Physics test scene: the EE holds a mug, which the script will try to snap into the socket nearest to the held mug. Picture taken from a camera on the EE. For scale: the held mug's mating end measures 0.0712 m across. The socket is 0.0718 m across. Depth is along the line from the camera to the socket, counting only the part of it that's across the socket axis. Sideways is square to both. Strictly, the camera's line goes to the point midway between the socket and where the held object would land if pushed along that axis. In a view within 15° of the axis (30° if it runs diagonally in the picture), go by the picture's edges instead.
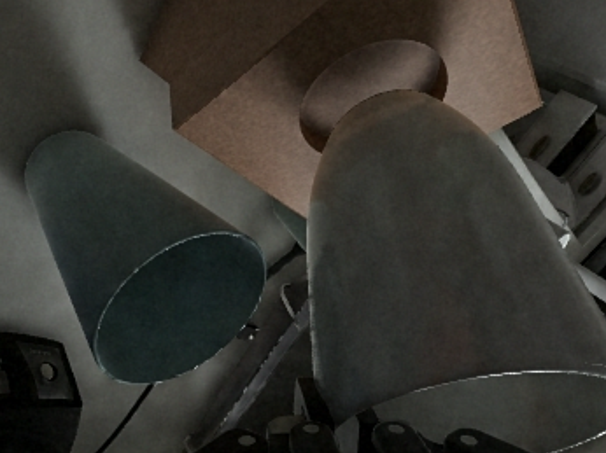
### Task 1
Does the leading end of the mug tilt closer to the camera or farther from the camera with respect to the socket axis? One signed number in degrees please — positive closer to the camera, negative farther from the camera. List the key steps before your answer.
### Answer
If it were straight, the mug would be seen about 53° from end-on
It's seen about 40° from end-on
Its back end leans 53 - 40 = 13° closer to the camera, so its leading end points farther from the camera
Answer: -13
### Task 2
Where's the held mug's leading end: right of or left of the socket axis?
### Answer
right
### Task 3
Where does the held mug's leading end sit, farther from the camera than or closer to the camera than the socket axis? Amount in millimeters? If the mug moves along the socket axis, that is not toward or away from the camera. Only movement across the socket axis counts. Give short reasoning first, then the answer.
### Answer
Leading end at x=386, y=148, socket at x=371, y=108
Gap along the axis ≈ 17.5 mm
Pushed straight in, it lands at x=378, y=121
Its miss has a component of 15.2 px farther from the camera
Scale that way ≈ 1.4 px/mm
Offset = 15.2 / 1.4 = 10.9 mm
Answer: farther, 10.9 mm
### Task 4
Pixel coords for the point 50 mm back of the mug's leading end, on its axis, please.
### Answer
x=407, y=221
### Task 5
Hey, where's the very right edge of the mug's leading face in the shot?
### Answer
x=451, y=124
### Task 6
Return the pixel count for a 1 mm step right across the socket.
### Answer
2.2
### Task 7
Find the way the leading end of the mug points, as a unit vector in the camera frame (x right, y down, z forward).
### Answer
[-0.04, -0.84, 0.53]
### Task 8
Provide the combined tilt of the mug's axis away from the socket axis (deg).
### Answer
13 deg
